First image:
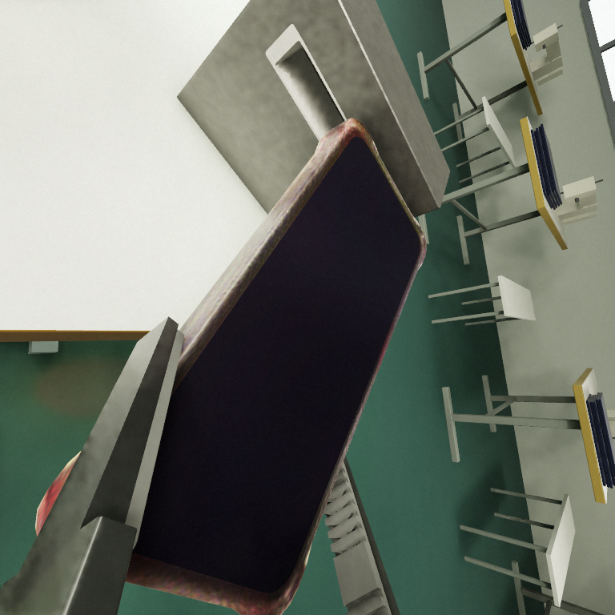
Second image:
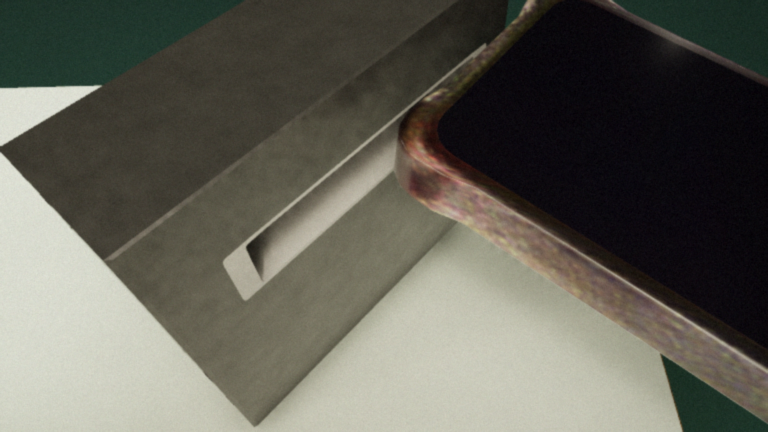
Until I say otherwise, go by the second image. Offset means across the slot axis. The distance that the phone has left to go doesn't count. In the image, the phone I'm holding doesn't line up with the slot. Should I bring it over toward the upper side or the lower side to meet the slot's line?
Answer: lower
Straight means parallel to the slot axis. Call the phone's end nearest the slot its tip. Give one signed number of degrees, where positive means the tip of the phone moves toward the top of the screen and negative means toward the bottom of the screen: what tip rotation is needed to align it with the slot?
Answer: -2
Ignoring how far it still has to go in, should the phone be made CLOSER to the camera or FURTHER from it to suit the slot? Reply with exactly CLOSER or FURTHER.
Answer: CLOSER
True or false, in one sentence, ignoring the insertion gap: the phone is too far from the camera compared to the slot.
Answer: True, it is too far from the camera.
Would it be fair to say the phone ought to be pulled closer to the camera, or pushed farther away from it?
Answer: pulled
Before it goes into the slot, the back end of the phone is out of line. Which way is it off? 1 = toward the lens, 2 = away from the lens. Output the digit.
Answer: 2
